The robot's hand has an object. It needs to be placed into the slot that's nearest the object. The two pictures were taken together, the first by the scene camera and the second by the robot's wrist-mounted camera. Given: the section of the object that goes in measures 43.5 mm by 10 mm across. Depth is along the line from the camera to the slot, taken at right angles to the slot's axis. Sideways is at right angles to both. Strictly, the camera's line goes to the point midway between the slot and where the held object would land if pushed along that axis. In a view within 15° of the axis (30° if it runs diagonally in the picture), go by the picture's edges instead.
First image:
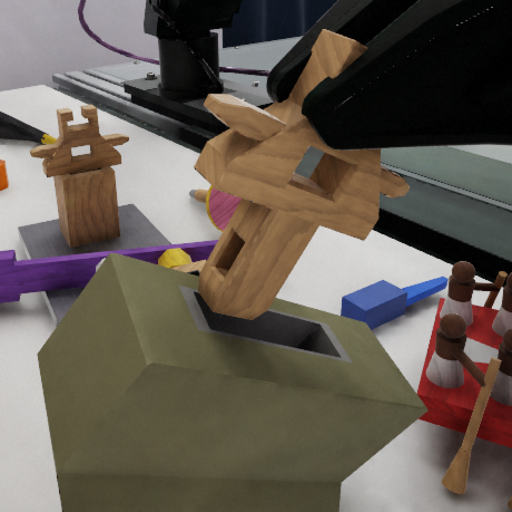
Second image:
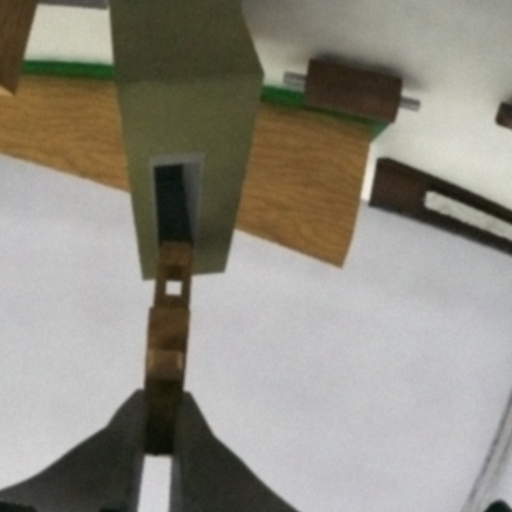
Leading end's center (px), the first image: [224, 306]
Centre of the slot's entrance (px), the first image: [271, 326]
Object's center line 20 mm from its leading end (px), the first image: [269, 230]
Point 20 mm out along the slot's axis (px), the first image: [326, 268]
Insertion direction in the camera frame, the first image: [-0.54, 0.75, 0.40]
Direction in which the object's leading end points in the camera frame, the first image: [-0.44, 0.86, 0.27]
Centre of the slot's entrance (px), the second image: [176, 213]
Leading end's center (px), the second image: [176, 249]
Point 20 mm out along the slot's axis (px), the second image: [186, 280]
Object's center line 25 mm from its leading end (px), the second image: [169, 329]
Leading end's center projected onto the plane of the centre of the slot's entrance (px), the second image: [175, 243]
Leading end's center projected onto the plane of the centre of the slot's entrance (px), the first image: [218, 313]

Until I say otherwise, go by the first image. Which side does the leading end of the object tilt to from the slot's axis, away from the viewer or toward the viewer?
Toward

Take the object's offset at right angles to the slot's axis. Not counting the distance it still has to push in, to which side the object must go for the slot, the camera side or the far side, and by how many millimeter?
To the far side, 13 mm.

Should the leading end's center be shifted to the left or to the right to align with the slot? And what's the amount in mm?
11 mm right

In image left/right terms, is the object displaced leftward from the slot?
Yes

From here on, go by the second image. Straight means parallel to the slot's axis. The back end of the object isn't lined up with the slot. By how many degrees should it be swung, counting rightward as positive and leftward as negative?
+11°

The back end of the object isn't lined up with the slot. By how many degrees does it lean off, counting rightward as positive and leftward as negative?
-11°

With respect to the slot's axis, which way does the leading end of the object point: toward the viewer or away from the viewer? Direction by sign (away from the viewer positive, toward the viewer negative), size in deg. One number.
-1
